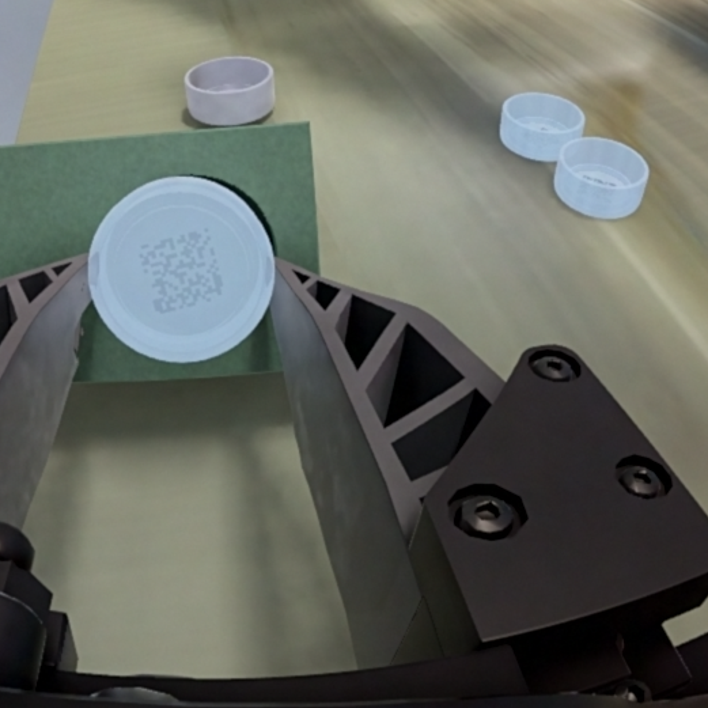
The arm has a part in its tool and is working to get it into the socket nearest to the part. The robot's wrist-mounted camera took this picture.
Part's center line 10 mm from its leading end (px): (181, 272)
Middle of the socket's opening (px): (192, 259)
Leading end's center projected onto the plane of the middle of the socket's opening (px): (183, 259)
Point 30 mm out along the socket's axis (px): (186, 293)
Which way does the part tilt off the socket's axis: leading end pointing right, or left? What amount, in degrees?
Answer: Left, 1 degree
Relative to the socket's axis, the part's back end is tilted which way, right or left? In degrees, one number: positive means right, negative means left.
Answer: 1
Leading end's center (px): (182, 262)
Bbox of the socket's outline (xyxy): [107, 174, 277, 341]
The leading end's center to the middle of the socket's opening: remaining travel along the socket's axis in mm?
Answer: Can't tell exactly from nearly end-on: about 0 to 6 mm. A look from the side would settle it.
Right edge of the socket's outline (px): (277, 259)
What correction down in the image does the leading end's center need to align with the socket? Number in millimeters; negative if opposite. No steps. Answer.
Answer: 0.1
